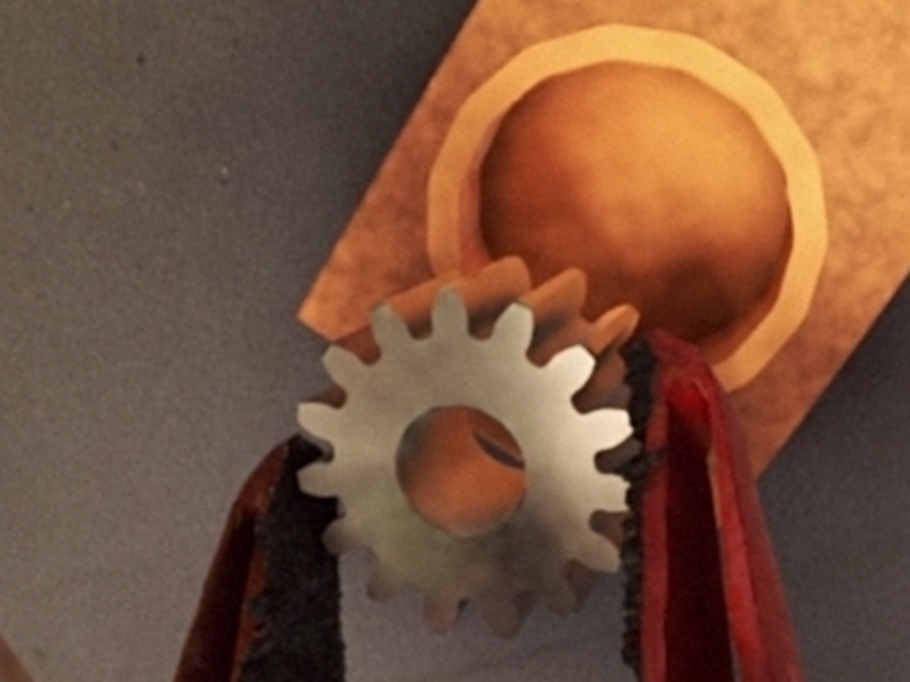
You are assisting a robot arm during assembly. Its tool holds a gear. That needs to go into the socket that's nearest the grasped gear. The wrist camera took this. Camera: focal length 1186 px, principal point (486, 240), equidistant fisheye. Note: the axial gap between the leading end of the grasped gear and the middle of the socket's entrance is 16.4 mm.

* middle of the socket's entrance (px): (624, 229)
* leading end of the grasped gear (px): (522, 414)
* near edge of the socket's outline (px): (685, 69)
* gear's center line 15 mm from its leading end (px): (488, 446)
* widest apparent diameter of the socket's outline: 337 px
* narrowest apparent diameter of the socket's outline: 327 px
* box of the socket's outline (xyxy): [458, 61, 792, 389]
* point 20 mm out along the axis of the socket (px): (612, 265)
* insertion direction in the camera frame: [0.19, -0.23, 0.96]
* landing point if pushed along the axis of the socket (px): (540, 373)
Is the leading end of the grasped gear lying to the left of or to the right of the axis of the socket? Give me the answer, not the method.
left
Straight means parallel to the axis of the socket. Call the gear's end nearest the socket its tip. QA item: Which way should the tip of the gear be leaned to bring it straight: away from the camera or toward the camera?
The tip should be leaned 3° toward the camera.
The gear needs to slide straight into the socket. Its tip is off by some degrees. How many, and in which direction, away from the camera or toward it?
3 degrees, away from the camera.
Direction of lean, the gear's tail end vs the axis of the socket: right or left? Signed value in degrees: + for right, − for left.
-9
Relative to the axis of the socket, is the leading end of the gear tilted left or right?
right
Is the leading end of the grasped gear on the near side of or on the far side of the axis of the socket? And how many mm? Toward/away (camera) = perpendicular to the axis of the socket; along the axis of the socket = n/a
25 mm to the far side
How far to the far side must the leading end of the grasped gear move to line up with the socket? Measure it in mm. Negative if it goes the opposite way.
-25
